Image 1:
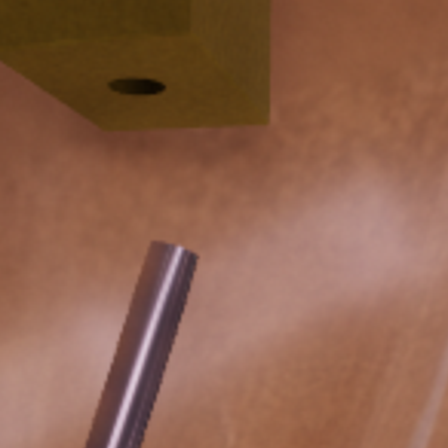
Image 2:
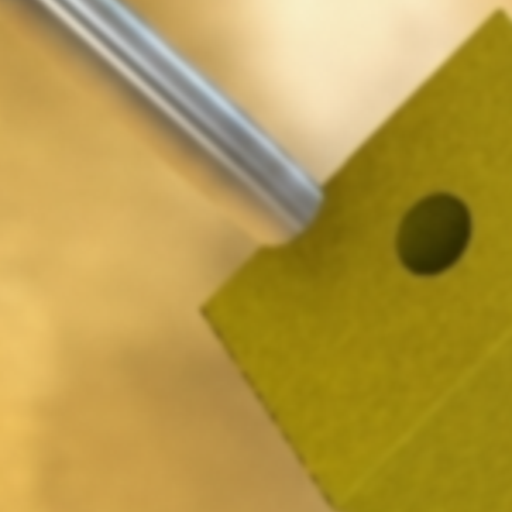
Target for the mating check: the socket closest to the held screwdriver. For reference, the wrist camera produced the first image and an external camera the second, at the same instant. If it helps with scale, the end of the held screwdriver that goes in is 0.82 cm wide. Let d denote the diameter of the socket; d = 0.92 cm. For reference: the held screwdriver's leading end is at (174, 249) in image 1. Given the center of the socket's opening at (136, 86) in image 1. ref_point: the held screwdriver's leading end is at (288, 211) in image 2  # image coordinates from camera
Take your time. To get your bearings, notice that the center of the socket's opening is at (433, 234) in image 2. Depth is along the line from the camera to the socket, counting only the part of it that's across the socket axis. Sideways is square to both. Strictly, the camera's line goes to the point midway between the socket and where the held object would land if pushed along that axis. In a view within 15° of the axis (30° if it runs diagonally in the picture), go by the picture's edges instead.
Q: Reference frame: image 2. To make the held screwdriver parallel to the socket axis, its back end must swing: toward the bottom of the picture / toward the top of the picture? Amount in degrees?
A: down, 8°
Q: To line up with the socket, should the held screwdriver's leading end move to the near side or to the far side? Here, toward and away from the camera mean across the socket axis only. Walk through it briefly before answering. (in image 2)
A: Image 2: leading end at (288, 211), socket at (433, 234)
Image 1: leading end at (174, 249), socket at (136, 86)
Let g be the gap along the axis, d the offset away from image 2's camera, and s the offset downward in image 2
s ≈ 5.6 mm
In image 2 it looks 12.2 mm out along the axis: 0.63 g + 0.78 d - 0.01 s = 12.2
In image 1 it looks 24.7 mm out along the axis: 0.95 g + 0.19 d + 0.24 s = 24.7
Solving: g = 25.6 mm, d = -4.9 mm
Final answer: far side
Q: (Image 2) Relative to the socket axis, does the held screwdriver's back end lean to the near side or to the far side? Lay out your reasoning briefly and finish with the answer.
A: If it were straight, the held screwdriver would be seen about 43° from end-on
It's seen about 54° from end-on
Its back end leans 54 - 43 = 11° to the far side, so its leading end points to the near side
Final answer: far side
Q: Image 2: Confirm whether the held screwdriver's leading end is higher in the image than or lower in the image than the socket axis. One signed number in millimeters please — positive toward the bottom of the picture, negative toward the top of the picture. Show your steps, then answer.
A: Leading end at (288, 211), socket at (433, 234)
Gap along the axis ≈ 25.5 mm
Pushed straight in, it lands at (435, 300)
Its miss has a component of 55.1 px toward the bottom of the picture
Scale that way ≈ 9.87 px/mm
Offset = 55.1 / 9.87 = 5.6 mm
Final answer: 5.6
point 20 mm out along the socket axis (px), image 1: (130, 209)
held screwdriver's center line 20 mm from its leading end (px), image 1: (136, 371)
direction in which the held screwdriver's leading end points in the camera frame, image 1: [0.30, -0.95, 0.05]
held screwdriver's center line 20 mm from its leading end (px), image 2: (146, 85)
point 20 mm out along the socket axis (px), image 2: (322, 162)
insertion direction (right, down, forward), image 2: [0.42, 0.39, 0.82]
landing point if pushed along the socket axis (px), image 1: (182, 92)
